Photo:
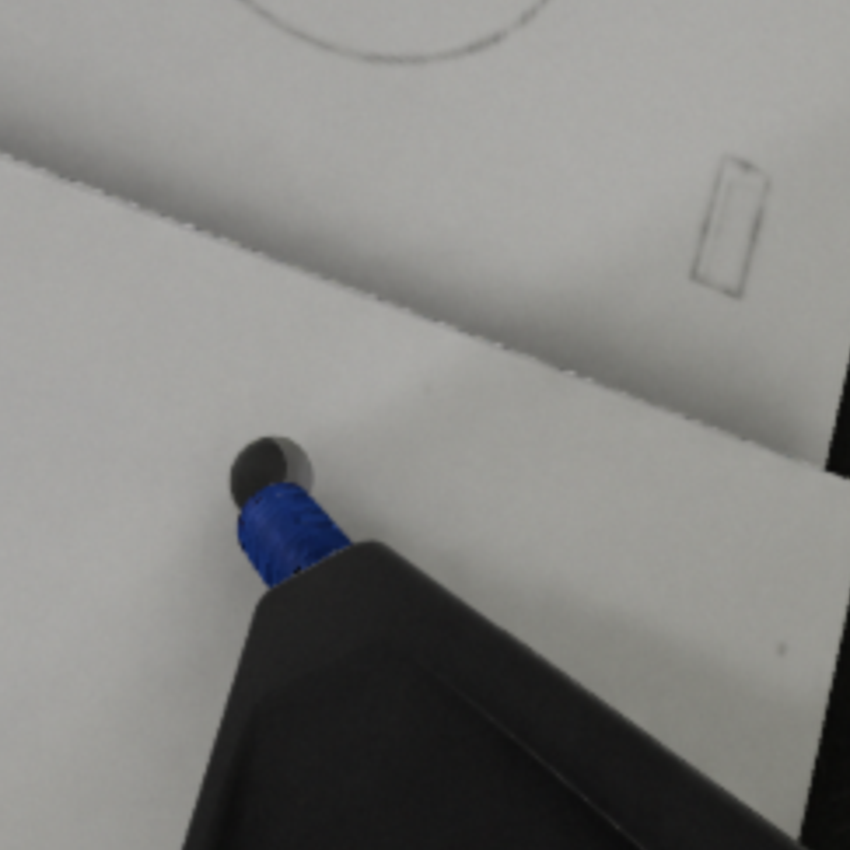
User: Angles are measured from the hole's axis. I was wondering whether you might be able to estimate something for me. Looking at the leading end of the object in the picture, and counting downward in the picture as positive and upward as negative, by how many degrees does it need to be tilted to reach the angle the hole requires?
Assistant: +17°
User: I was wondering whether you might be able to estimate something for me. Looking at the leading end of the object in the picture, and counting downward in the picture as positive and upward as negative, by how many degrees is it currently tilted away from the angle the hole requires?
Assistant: -17°
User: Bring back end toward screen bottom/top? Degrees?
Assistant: Toward screen top, 17°
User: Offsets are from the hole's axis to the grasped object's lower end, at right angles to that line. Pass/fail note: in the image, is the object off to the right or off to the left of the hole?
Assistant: Off to the left
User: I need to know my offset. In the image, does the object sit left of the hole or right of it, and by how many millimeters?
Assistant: Left of it, 1.9 mm
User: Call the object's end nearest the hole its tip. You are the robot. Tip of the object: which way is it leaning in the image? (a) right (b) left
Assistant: b
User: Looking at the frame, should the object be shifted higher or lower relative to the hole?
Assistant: Higher
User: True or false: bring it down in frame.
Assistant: False
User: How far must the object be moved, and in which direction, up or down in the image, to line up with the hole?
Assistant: 3.0 mm up
